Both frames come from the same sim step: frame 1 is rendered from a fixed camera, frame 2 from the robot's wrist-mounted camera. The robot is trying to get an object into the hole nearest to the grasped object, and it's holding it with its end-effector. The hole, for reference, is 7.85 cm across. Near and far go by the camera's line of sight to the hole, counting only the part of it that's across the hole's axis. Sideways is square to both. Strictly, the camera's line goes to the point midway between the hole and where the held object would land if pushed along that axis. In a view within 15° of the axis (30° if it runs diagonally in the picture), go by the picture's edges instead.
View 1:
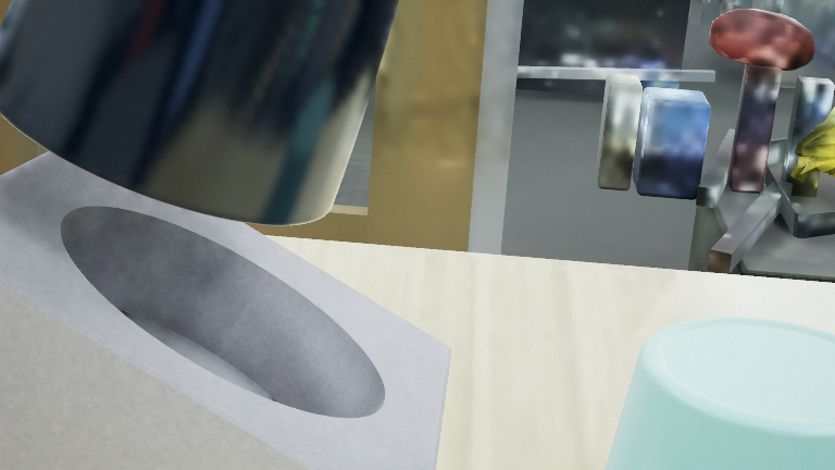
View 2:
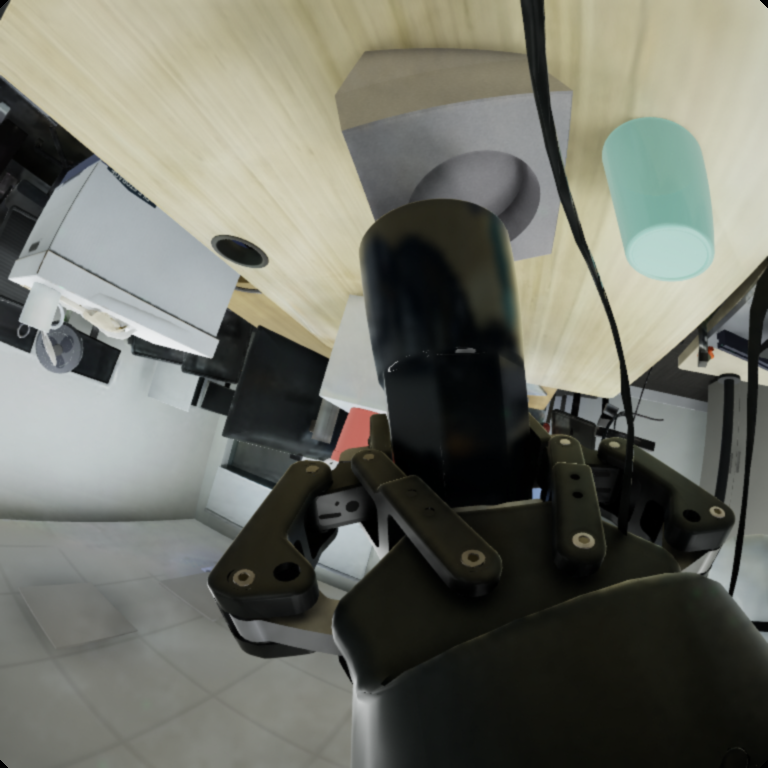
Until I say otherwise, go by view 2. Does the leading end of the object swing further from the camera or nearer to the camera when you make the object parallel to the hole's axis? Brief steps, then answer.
Leading end at (434, 251)
50 mm back along its center line: (447, 339)
If it were straight, that would be at (461, 332)
The difference has a component of 2.8 px further from the camera
At about 1.13 px/mm, that's 2.8 / 1.13 = 2.5 mm
Its tail end leans asin(2.5 / 50) = 3° that way, so its leading end points nearer to the camera
Answer: further
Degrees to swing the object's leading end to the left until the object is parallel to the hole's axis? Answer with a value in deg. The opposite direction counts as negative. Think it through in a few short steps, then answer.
Leading end at (434, 251)
50 mm back along its center line: (447, 339)
If it were straight, that would be at (461, 332)
The difference has a component of 16.3 px to the left
At about 2.23 px/mm, that's 16.3 / 2.23 = 7.3 mm
Its tail end leans asin(7.3 / 50) = 8° that way, so its leading end points to the right
Answer: 8
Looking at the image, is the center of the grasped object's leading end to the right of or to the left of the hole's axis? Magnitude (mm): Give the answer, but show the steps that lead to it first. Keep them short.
Leading end at (434, 251), hole at (476, 209)
Gap along the axis ≈ 24.3 mm
Pushed straight in, it lands at (424, 221)
Its miss has a component of 52.6 px to the left
Scale that way ≈ 1.79 px/mm
Offset = 52.6 / 1.79 = 29.4 mm
Answer: left, 29.4 mm
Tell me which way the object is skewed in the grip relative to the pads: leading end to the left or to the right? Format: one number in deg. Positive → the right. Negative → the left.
-1
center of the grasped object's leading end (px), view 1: (161, 138)
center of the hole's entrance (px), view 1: (228, 307)
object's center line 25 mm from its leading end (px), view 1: (203, 30)
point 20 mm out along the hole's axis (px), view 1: (274, 229)
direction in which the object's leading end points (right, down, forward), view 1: [-0.39, 0.87, 0.29]
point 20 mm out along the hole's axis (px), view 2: (488, 233)
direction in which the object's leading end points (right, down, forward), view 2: [-0.05, -0.95, 0.32]
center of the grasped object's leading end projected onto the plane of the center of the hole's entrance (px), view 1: (106, 234)
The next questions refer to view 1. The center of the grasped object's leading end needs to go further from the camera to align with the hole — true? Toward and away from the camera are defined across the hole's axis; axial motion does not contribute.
no
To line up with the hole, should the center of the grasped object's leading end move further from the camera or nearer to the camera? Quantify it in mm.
nearer, 2.3 mm
